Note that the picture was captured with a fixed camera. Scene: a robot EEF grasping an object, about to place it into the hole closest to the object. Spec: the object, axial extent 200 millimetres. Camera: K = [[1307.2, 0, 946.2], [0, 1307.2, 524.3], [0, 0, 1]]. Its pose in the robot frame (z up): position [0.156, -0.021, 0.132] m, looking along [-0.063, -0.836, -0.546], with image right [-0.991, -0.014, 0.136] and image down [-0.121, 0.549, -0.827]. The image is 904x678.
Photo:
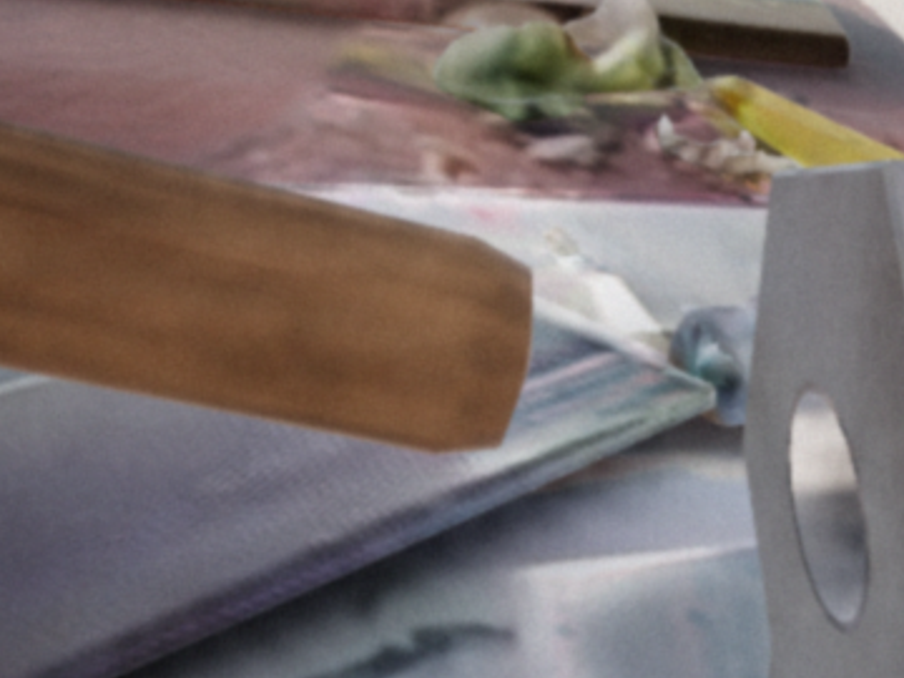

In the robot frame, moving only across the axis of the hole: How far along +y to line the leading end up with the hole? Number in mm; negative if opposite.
6.3

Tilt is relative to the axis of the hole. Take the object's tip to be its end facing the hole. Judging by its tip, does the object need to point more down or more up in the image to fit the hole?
up

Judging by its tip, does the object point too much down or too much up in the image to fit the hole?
down

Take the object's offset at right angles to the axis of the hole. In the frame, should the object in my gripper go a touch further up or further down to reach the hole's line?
down

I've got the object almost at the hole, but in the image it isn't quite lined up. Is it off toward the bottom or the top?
top

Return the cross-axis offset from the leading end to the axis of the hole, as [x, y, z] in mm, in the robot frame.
[-2.4, 6.3, -11.7]

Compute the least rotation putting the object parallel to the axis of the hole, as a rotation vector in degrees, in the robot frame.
[-5, 14, 5]

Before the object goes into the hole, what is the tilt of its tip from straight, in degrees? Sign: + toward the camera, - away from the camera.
-3°
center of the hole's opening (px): [824, 505]
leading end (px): [527, 359]
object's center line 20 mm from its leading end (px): [247, 296]
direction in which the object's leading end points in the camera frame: [0.89, 0.18, 0.41]
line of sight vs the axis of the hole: 74 deg
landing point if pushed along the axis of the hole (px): [815, 349]
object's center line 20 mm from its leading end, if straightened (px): [245, 369]
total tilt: 15 deg
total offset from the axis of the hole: 13.5 mm
